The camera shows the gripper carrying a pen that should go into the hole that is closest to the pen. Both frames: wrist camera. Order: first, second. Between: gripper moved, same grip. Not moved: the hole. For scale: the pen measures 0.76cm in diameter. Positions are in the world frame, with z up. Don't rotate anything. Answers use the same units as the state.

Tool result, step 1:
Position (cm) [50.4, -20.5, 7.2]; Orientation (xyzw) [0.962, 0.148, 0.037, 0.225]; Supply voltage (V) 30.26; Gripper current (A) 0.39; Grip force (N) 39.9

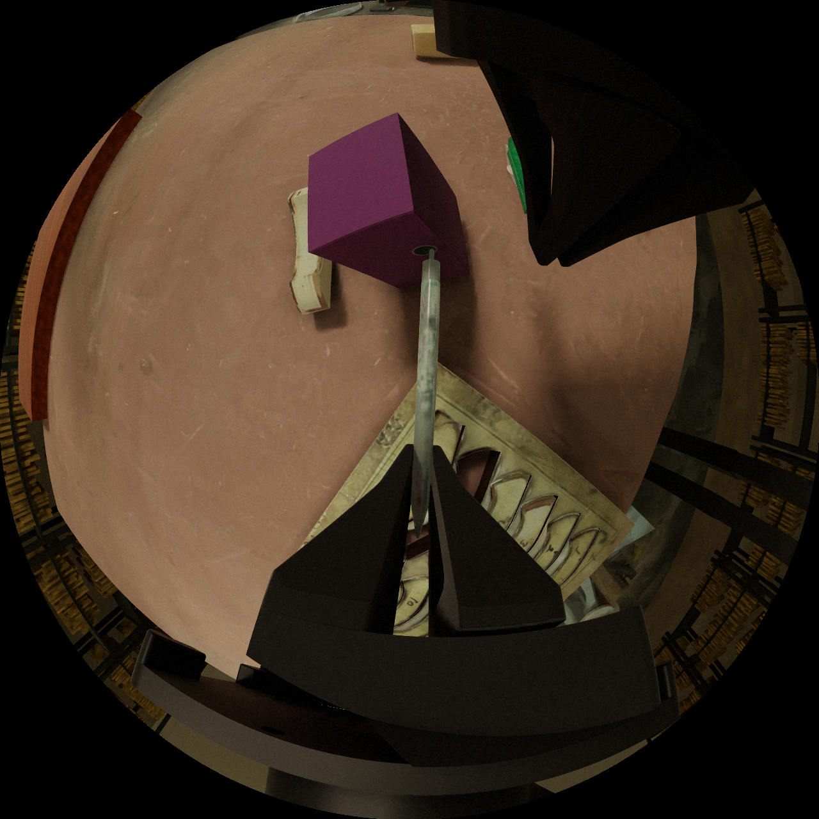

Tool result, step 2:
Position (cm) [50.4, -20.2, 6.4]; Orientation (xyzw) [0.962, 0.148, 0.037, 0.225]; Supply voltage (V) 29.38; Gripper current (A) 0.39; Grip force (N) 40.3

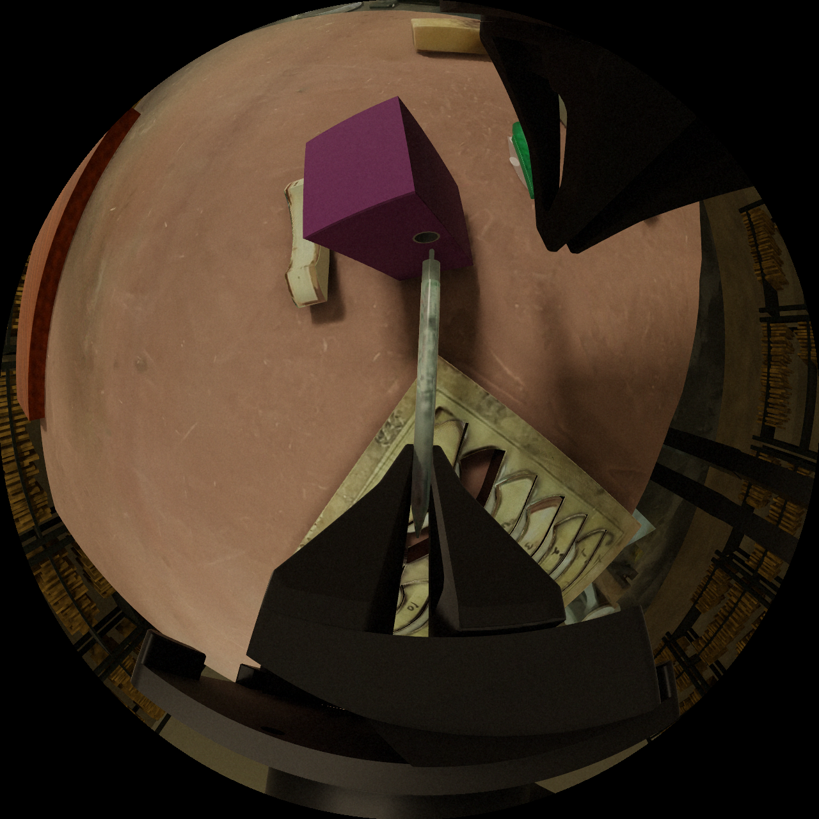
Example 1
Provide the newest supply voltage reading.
29.38 V

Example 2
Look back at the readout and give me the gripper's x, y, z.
[50.4, -20.2, 6.4]
